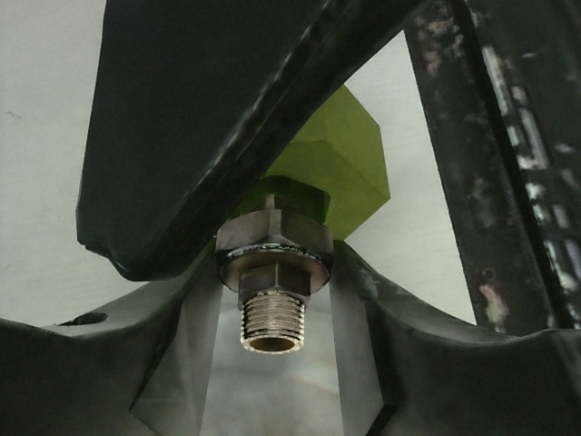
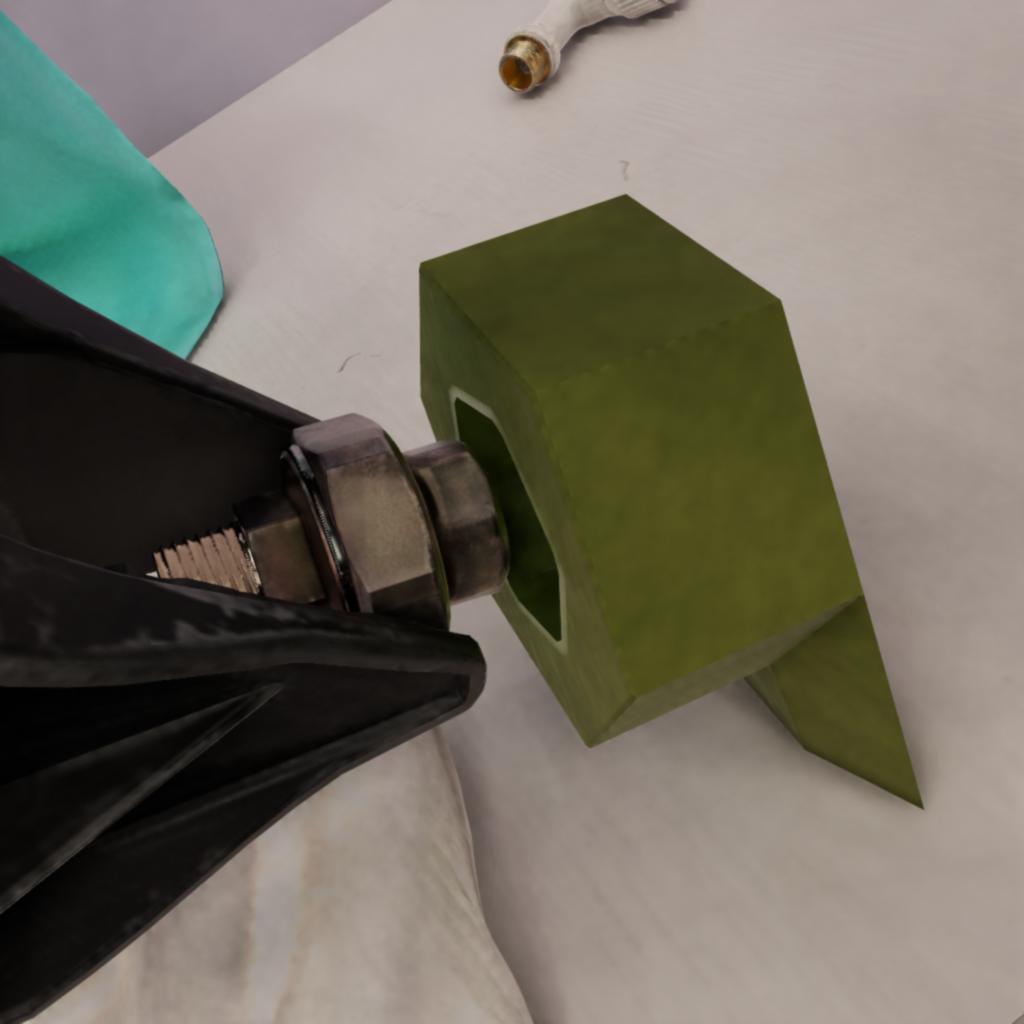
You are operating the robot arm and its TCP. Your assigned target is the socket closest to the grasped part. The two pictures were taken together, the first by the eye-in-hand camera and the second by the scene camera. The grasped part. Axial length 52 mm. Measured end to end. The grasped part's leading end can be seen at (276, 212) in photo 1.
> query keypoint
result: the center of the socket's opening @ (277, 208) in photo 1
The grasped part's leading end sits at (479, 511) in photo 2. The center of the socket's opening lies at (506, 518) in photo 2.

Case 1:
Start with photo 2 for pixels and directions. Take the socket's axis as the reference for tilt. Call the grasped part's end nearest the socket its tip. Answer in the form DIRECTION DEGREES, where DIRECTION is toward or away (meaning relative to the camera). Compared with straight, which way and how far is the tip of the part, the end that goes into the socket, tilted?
away 5
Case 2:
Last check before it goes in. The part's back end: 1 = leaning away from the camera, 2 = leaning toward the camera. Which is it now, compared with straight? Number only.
2
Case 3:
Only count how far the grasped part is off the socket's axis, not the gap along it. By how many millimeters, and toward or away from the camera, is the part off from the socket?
3 mm toward the camera.
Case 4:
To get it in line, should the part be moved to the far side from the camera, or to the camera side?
To the far side from the camera, 3 mm.
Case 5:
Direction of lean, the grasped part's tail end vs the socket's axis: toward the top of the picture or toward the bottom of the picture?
Up
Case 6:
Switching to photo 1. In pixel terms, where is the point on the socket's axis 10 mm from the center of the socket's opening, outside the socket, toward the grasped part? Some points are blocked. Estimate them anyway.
(276, 230)
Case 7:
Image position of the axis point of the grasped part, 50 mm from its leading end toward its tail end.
(272, 340)
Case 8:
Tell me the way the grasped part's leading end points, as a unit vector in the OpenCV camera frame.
[0.00, -0.80, 0.60]
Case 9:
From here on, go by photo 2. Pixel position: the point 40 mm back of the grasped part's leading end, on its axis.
(244, 586)
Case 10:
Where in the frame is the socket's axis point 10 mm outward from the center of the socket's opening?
(453, 540)
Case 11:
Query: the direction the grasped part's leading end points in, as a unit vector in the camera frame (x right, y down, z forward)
[0.91, -0.29, 0.30]
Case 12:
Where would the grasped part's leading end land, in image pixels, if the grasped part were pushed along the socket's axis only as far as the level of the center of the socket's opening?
(503, 502)
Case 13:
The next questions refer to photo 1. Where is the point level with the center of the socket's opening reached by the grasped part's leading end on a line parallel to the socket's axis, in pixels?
(276, 203)
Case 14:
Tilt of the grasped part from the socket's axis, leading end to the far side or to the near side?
Far side
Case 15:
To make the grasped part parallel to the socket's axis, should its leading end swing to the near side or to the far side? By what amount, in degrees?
Near side, 6 degrees
